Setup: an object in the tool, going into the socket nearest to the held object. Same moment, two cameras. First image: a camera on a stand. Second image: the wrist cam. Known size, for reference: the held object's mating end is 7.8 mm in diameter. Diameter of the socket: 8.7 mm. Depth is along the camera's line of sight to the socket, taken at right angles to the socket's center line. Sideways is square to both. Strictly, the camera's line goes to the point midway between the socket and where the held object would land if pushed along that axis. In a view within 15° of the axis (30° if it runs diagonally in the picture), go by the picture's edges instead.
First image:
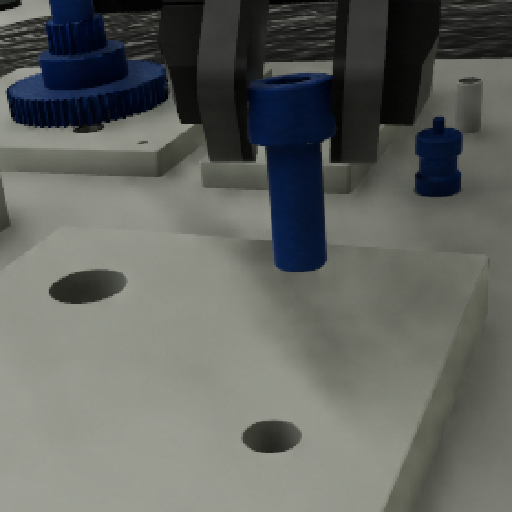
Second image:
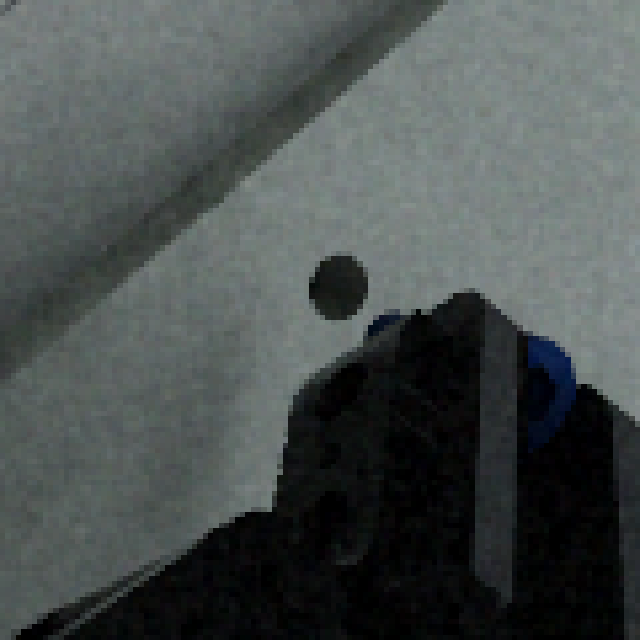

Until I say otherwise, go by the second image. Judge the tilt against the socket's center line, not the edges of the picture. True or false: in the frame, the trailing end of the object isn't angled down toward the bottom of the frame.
False
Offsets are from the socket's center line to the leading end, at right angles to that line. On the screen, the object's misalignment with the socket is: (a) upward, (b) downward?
(b) downward
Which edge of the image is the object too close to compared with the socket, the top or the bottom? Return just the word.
bottom
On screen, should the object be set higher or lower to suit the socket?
higher
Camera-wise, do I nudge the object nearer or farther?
farther
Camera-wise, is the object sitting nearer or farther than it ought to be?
nearer
